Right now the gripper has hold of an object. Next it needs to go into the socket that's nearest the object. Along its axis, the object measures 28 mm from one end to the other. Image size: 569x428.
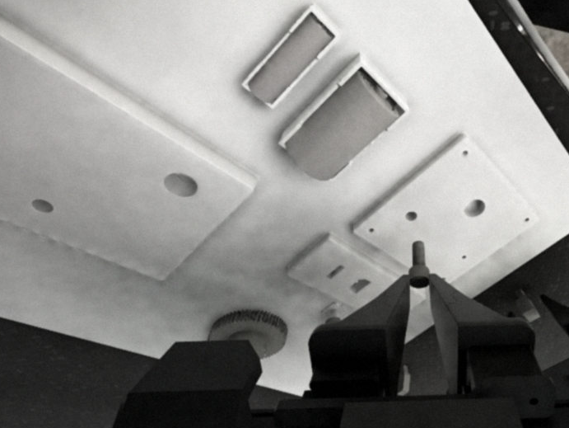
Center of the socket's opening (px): (411, 216)
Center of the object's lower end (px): (418, 244)
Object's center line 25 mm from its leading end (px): (419, 277)
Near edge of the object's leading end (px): (417, 240)
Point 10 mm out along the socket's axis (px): (413, 225)
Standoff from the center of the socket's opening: 31.1 mm
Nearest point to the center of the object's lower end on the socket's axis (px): (418, 246)
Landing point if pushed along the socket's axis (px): (410, 214)
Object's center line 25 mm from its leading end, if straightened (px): (425, 275)

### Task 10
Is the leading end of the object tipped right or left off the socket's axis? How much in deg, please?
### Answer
Right, 9 degrees

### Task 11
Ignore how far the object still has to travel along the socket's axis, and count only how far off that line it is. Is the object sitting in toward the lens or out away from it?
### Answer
in

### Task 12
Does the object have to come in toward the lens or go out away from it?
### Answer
out

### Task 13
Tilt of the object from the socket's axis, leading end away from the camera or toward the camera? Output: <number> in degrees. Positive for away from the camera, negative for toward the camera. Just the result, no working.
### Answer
-2
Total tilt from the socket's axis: 10 degrees
